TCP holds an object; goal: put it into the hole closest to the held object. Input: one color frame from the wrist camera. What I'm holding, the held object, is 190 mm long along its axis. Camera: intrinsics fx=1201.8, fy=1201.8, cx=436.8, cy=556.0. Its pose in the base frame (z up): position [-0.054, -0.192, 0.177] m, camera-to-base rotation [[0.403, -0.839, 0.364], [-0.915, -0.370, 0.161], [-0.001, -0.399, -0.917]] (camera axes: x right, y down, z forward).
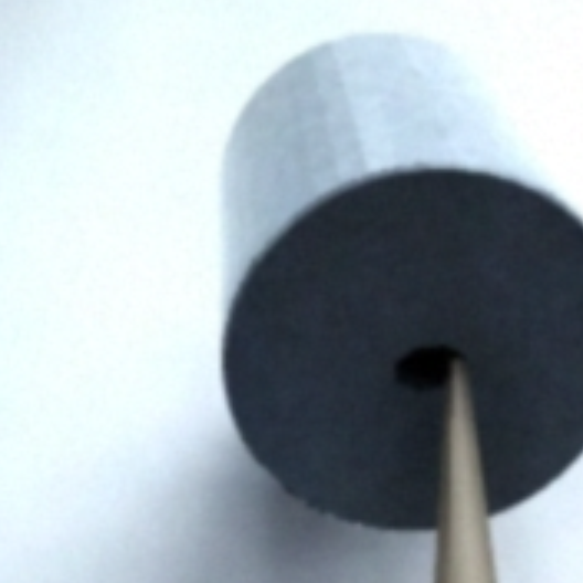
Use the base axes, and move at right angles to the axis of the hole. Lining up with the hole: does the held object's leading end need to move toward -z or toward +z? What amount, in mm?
-z, 1 mm
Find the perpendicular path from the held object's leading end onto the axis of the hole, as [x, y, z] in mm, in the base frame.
[-1.7, 2.0, -0.5]
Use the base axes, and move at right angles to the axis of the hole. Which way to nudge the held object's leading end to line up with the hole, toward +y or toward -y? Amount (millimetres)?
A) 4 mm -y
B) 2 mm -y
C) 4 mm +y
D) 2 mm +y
D
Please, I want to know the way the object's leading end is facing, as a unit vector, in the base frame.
[0.84, 0.38, -0.40]
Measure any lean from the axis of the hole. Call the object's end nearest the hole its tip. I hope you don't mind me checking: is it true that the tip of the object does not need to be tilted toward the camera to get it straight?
Yes
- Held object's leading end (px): (457, 369)
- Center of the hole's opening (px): (430, 368)
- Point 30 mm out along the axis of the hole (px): (480, 533)
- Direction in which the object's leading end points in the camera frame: [-0.01, -0.68, 0.73]
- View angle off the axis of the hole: 30.0°
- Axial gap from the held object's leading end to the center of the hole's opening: 2 mm
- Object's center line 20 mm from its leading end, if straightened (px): (492, 473)
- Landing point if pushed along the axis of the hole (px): (454, 360)
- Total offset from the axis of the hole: 3 mm
